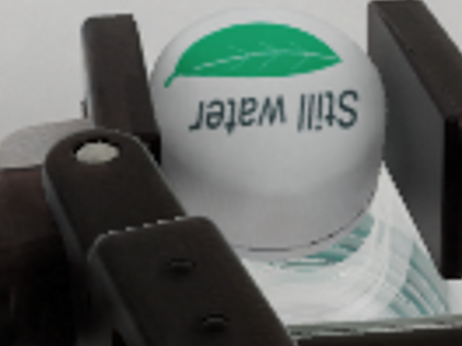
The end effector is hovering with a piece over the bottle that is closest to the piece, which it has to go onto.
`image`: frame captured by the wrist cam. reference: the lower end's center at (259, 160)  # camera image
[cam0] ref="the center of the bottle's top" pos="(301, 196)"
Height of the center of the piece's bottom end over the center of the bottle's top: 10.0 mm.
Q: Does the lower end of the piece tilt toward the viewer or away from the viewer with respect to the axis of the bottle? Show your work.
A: If it were straight, the piece would be seen about 20° from end-on
It's seen about 35° from end-on
Its rear end leans 35 - 20 = 15° away from the viewer, so its lower end points toward the viewer
=> Toward
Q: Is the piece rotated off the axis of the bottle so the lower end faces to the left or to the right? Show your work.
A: Lower end at (259, 160)
10 mm back along its center line: (263, 118)
If it were straight, that would be at (256, 134)
The difference has a component of 8.9 px to the right
At about 7.53 px/mm, that's 8.9 / 7.53 = 1.2 mm
Its rear end leans asin(1.2 / 10) = 7° that way, so its lower end points to the left
=> Left
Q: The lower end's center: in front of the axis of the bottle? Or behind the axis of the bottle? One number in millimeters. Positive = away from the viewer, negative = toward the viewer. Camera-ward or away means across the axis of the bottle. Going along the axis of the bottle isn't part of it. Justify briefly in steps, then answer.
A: Lower end at (259, 160), bottle at (301, 196)
Gap along the axis ≈ 10.0 mm
Pushed straight on, it lands at (262, 184)
Its miss has a component of 14.8 px away from the viewer
Scale that way ≈ 6.64 px/mm
Offset = 14.8 / 6.64 = 2.2 mm
=> 2.2
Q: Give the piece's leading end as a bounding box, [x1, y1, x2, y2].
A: [142, 68, 378, 263]
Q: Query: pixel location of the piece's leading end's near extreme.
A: (271, 263)
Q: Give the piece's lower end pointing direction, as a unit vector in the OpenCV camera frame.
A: [0.06, 0.68, 0.73]
